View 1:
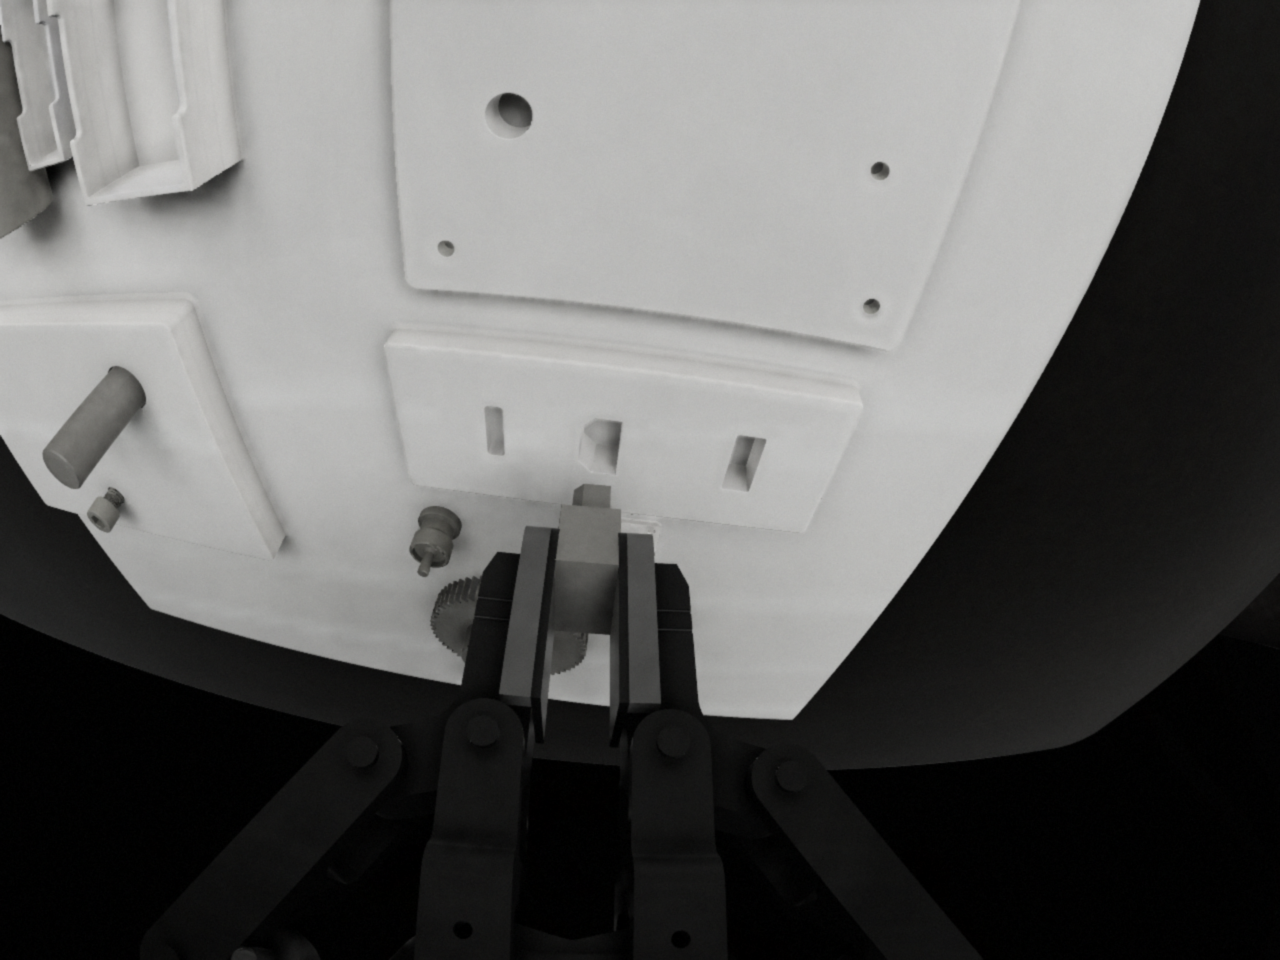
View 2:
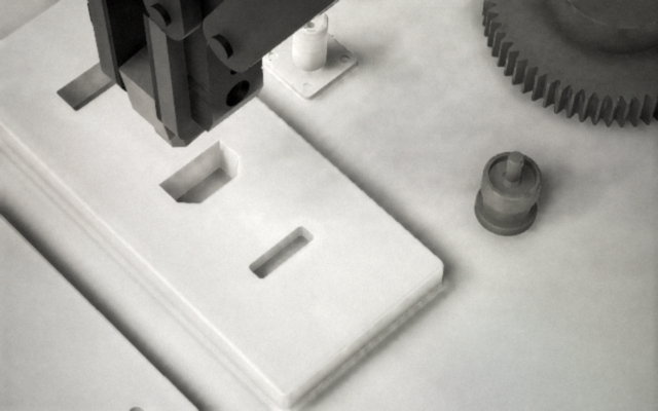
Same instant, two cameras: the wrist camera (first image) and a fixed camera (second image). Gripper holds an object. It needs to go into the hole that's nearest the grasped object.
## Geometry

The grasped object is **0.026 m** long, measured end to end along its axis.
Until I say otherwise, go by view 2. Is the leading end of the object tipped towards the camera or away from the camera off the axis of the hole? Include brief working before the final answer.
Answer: If it were straight, the object would be seen about 36° from end-on
It's seen about 34° from end-on
Its back end leans 36 - 34 = 2° towards the camera, so its leading end points away from the camera
So: Away
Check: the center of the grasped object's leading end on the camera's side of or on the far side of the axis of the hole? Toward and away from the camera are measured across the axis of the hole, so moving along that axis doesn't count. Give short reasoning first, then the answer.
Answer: View 2: leading end at [195, 118], hole at [203, 175]
View 1: leading end at [590, 513], hole at [599, 447]
Let g be the gap along the axis, d the offset away from view 2's camera, and s the offset to the right in view 2
s ≈ -1.6 mm
In view 2 it looks 12.4 mm out along the axis: 0.56 g + 0.83 d = 12.4
In view 1 it looks 0.3 mm across the axis (right is positive): 0.79 d - 0.61 s = 0.3
Solving: g = 23.4 mm, d = -0.9 mm
So: Camera's side
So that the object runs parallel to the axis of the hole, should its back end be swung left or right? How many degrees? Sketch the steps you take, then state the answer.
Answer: Leading end at [195, 118]
10 mm back along its center line: [187, 93]
If it were straight, that would be at [194, 91]
The difference has a component of 7.1 px left
At about 4.66 px/mm, that's 7.1 / 4.66 = 1.5 mm
Its back end leans asin(1.5 / 10) = 9° that way, so its leading end points right
So: Right, 9°
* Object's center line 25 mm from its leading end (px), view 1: [584, 596]
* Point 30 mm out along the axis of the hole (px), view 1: [584, 540]
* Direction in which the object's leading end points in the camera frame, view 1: [-0.02, -0.61, 0.79]
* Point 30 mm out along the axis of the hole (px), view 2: [201, 97]
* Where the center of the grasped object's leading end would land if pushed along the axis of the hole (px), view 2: [197, 178]
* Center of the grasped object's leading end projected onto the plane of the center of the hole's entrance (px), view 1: [601, 442]
